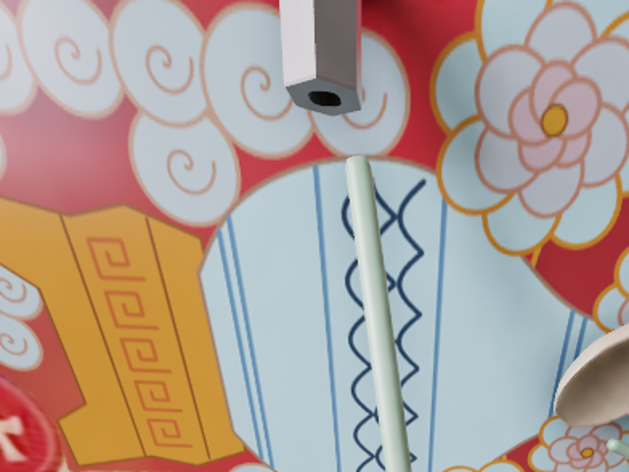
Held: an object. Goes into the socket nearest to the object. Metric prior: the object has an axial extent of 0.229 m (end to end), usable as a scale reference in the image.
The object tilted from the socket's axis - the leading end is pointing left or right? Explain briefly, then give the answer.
Leading end at (357, 160)
50 mm back along its center line: (385, 368)
If it were straight, that would be at (359, 370)
The difference has a component of 21.7 px right
At about 3.95 px/mm, that's 21.7 / 3.95 = 5.5 mm
Its back end leans asin(5.5 / 50) = 6° that way, so its leading end points left
=> Left
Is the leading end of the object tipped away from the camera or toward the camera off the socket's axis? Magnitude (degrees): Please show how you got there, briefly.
If it were straight, the object would be seen about 74° from end-on
It's seen about 55° from end-on
Its back end leans 74 - 55 = 19° toward the camera, so its leading end points away from the camera
=> Away, 19°
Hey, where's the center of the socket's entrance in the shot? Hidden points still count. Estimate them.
(325, 99)
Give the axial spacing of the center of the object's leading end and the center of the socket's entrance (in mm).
11.5 mm
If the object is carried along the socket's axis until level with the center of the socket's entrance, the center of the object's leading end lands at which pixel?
(356, 101)
